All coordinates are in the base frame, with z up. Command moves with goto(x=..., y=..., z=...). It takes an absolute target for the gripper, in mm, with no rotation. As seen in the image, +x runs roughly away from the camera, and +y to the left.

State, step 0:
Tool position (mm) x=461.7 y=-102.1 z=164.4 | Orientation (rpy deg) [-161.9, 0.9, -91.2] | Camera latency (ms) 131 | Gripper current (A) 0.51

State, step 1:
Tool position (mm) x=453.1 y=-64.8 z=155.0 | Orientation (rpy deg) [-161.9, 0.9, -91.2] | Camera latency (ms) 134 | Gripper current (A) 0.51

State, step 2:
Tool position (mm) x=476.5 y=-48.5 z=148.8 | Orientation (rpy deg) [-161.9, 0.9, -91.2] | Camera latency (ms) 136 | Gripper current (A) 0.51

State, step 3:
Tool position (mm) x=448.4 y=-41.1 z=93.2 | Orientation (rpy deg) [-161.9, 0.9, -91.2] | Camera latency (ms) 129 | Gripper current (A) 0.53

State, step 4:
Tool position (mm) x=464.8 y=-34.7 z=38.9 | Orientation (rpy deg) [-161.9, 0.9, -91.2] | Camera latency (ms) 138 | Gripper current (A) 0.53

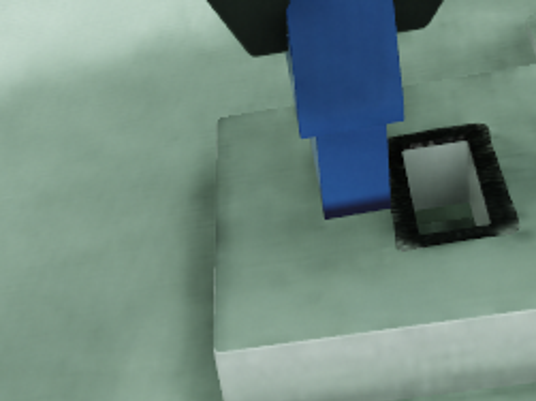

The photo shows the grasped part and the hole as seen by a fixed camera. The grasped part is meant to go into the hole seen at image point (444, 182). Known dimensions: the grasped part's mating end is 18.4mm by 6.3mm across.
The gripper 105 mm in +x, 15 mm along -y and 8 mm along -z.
goto(x=569.8, y=-49.7, z=30.9)
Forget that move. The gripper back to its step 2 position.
goto(x=476.5, y=-48.5, z=148.8)
